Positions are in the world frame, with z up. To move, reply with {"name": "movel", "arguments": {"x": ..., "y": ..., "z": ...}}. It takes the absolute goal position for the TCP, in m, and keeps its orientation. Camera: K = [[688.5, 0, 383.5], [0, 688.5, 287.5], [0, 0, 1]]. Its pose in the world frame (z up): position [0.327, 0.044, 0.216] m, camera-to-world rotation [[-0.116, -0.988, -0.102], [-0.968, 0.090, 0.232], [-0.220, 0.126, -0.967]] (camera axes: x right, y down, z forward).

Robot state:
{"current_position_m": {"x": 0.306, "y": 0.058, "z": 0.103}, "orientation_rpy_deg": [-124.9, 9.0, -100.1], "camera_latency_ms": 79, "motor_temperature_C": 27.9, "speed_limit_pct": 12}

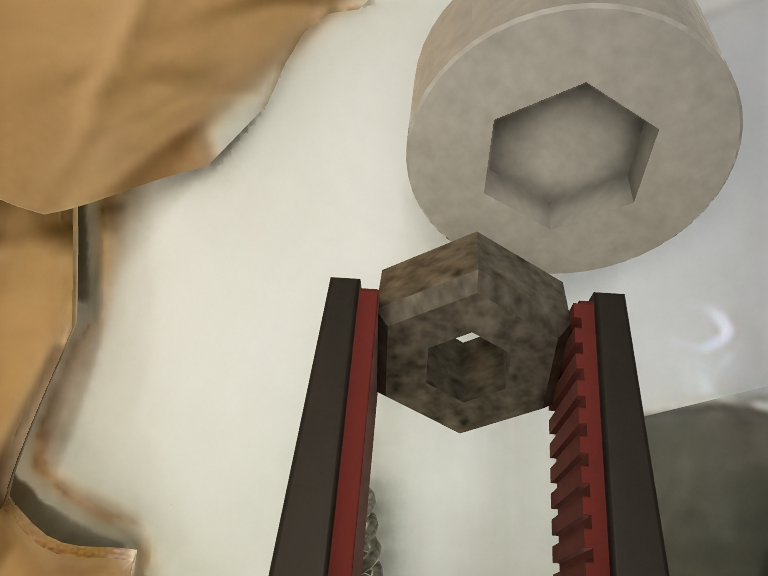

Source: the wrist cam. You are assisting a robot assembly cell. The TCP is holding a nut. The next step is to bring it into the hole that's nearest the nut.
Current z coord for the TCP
0.103
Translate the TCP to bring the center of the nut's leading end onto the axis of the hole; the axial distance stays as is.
{"name": "movel", "arguments": {"x": 0.309, "y": 0.038, "z": 0.106}}
